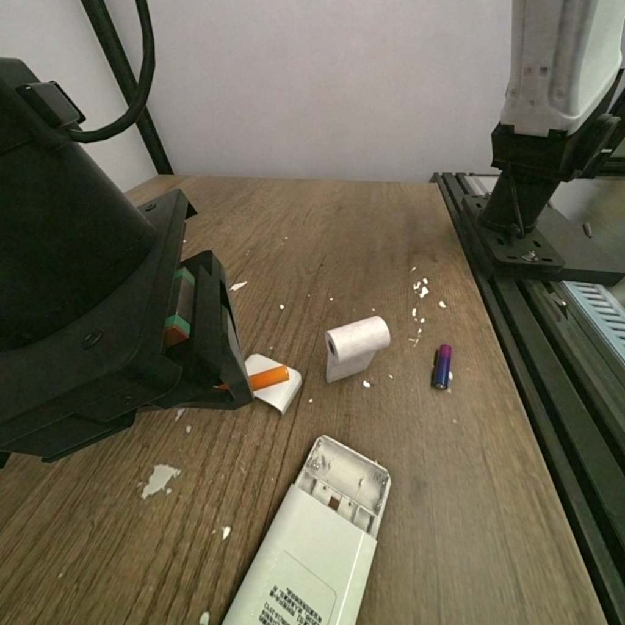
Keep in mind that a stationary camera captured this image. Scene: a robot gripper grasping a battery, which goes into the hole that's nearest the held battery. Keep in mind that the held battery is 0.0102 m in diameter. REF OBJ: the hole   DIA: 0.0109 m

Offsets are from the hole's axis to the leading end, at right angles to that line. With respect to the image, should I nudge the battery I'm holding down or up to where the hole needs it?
up

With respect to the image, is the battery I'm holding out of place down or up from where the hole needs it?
down

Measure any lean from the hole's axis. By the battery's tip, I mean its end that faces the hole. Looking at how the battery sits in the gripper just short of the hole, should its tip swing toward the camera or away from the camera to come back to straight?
Its tip should swing 6° away from the camera.

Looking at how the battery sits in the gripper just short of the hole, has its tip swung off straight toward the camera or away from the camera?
Its tip has swung 6° toward the camera.
